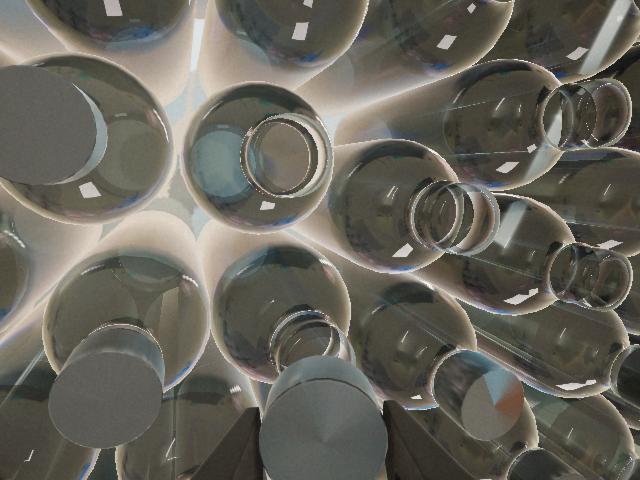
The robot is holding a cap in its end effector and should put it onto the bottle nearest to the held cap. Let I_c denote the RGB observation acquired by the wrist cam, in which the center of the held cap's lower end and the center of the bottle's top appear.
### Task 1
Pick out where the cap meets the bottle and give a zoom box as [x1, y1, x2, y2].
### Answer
[180, 240, 420, 480]
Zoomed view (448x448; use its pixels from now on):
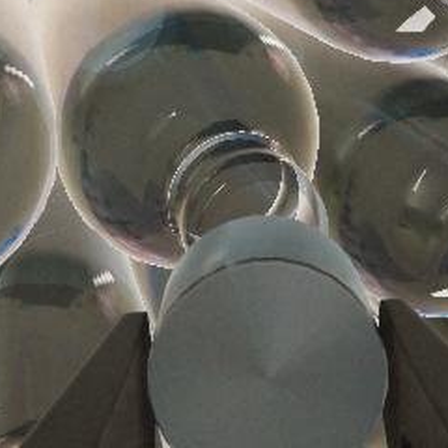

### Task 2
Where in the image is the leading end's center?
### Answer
[264, 317]

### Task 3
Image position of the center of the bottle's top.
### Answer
[262, 236]

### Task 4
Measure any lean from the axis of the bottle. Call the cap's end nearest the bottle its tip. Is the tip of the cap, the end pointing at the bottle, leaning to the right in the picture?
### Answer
Yes

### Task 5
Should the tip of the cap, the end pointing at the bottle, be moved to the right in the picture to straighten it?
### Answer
No

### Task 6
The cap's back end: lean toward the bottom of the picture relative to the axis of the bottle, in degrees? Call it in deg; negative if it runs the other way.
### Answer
-7

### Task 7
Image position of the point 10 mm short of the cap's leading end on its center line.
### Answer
[266, 351]

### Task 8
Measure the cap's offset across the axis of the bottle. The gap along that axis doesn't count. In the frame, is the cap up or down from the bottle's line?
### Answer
It's up from the line in the frame.

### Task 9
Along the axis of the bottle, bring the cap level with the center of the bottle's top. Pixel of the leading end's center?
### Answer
[212, 228]

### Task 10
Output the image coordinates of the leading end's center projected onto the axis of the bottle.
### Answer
[325, 324]

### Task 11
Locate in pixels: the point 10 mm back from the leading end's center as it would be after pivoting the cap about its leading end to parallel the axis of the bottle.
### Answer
[288, 358]

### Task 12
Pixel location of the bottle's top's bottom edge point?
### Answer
[262, 303]

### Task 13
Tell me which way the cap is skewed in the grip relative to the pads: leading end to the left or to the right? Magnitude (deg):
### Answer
0°
